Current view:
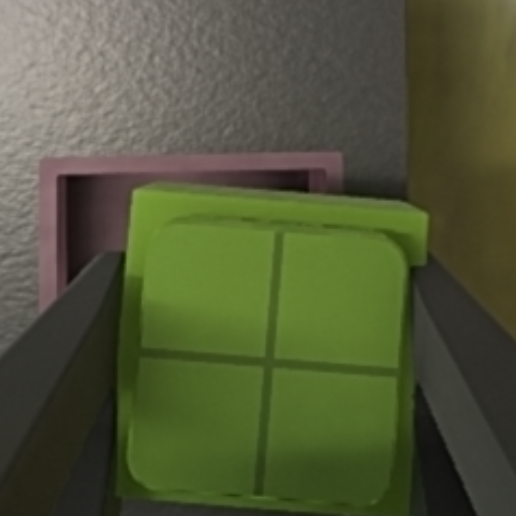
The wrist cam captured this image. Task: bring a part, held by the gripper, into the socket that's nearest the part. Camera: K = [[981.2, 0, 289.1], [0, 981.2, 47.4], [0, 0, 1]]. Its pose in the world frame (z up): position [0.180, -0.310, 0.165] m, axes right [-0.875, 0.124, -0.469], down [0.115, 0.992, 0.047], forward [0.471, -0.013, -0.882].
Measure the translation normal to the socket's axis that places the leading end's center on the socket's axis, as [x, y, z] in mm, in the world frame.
[7.2, -1.6, 5.3]
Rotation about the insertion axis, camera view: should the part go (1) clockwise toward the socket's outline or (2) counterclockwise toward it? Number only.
2
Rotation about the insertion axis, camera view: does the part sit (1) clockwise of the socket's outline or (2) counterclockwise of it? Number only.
1
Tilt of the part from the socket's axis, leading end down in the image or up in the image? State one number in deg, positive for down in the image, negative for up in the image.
+3.8
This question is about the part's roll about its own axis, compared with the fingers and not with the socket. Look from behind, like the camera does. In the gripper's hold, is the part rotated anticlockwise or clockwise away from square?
It's rotated clockwise by 5.1 degrees.
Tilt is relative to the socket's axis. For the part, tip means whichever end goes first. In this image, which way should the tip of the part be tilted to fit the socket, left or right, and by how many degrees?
Left, 7.1 degrees
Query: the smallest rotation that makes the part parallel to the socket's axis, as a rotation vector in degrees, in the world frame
[-4, -7, -3]
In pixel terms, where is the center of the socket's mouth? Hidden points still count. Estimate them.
(194, 306)
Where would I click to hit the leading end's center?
(269, 319)
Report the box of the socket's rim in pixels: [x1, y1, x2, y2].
[56, 168, 329, 451]
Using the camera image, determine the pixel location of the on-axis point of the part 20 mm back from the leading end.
(268, 353)
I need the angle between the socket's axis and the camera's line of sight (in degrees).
13.2°
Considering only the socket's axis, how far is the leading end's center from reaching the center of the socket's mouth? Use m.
Hard to tell when looking along the axis: roughly 0.001 to 0.015 m. A side view would settle it.
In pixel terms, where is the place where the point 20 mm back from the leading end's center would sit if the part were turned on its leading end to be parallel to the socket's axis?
(292, 366)
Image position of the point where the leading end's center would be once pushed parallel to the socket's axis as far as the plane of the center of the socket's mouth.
(264, 308)
